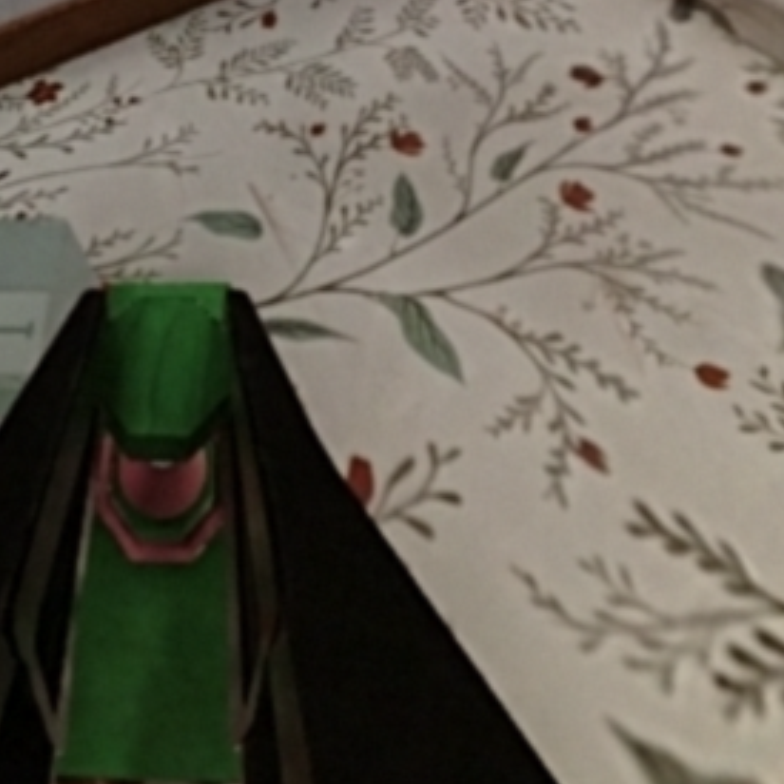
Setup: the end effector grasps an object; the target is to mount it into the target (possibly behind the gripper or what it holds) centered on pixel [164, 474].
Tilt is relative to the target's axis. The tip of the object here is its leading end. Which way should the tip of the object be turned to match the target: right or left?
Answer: Right
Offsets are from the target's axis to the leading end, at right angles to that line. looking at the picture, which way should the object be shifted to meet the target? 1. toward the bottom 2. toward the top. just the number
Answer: 2
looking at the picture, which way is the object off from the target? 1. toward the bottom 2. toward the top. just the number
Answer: 1
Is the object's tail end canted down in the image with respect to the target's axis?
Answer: no
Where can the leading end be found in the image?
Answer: [162, 482]
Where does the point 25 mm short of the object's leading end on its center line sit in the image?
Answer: [162, 444]
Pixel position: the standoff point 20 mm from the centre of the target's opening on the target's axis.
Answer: [155, 467]
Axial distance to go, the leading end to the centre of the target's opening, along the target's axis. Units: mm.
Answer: Hard to tell from nearly end-on: about 2 to 20 mm. A side view would settle it.
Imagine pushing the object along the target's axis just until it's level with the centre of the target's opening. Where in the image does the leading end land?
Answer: [165, 484]
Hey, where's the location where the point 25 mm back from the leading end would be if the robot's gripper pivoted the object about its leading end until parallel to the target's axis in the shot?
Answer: [150, 474]
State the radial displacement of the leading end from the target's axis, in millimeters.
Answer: 1.9
